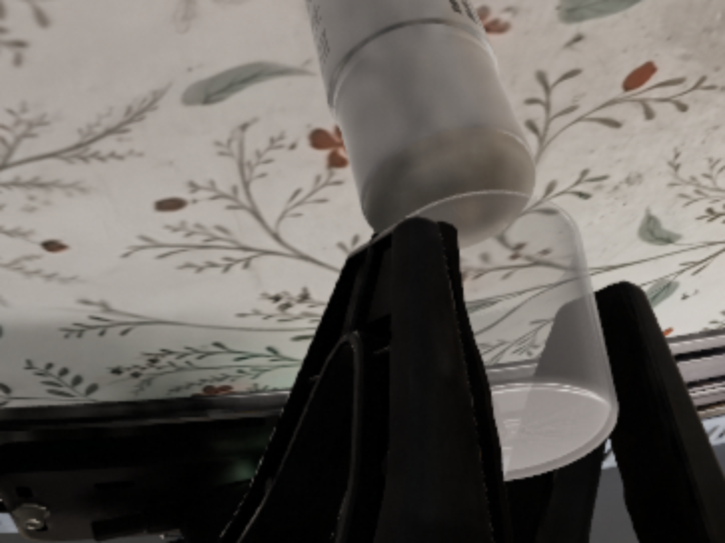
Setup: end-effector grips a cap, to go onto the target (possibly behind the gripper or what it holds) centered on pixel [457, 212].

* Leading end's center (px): (479, 258)
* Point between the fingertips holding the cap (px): (504, 281)
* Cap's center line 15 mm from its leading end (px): (495, 360)
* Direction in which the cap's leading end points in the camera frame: [-0.08, -0.70, 0.71]
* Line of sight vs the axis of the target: 53°
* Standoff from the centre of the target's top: 0.59 cm
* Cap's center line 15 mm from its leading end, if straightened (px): (514, 358)
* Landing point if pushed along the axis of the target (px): (467, 222)
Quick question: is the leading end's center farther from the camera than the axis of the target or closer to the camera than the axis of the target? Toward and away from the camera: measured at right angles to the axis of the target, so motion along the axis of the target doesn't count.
Farther
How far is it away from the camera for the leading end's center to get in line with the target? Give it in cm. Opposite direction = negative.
-0.29
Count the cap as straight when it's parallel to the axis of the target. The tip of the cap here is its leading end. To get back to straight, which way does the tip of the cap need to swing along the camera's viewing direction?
Toward the camera
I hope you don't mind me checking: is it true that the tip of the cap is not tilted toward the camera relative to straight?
Yes
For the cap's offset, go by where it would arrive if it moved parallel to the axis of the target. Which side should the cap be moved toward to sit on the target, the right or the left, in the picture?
left
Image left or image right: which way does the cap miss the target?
Image right
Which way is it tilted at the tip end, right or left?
right
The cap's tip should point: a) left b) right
a
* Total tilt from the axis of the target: 9°
